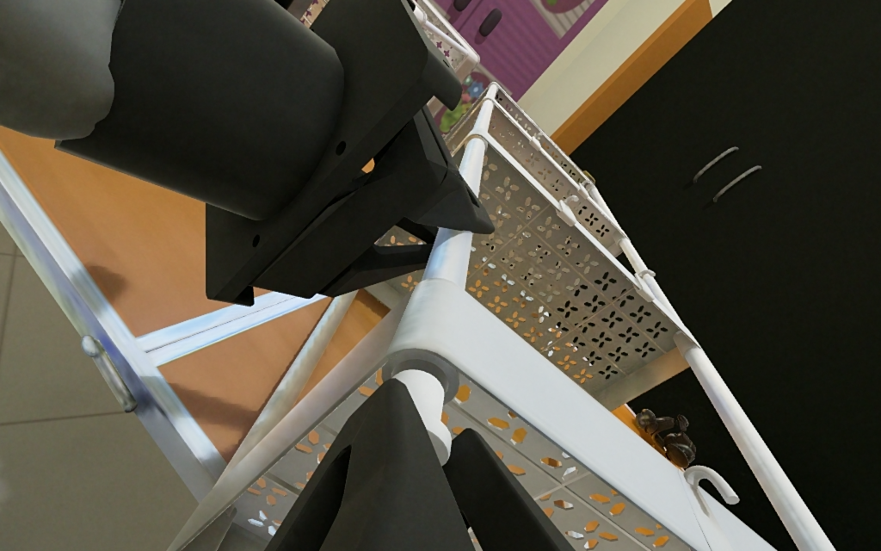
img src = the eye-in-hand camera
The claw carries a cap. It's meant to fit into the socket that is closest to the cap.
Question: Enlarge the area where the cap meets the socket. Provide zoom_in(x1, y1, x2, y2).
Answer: zoom_in(360, 340, 460, 440)
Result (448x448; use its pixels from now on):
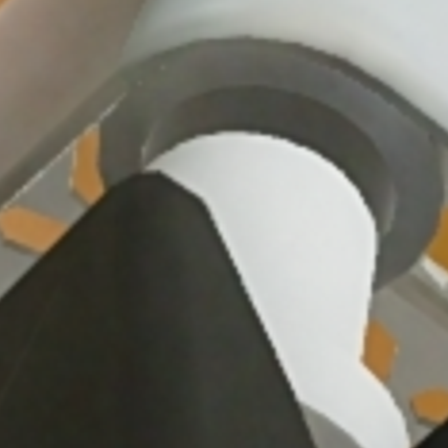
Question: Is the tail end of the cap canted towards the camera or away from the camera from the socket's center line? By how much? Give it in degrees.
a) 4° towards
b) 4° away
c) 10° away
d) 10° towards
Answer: b
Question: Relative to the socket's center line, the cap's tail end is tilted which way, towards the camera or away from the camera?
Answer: away
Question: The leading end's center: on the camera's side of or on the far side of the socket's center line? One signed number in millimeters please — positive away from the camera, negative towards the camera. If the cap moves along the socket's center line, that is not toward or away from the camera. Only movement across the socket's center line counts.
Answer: -1
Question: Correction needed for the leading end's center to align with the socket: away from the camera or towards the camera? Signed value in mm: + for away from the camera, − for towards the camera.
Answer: +1
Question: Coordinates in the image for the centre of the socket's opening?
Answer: [267, 186]
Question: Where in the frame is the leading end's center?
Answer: [254, 213]
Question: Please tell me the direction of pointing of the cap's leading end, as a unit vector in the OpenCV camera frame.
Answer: [0.13, -0.56, 0.82]
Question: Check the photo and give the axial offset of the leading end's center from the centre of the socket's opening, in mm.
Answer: 3
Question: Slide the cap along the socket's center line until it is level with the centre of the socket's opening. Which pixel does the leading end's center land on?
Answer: [263, 177]
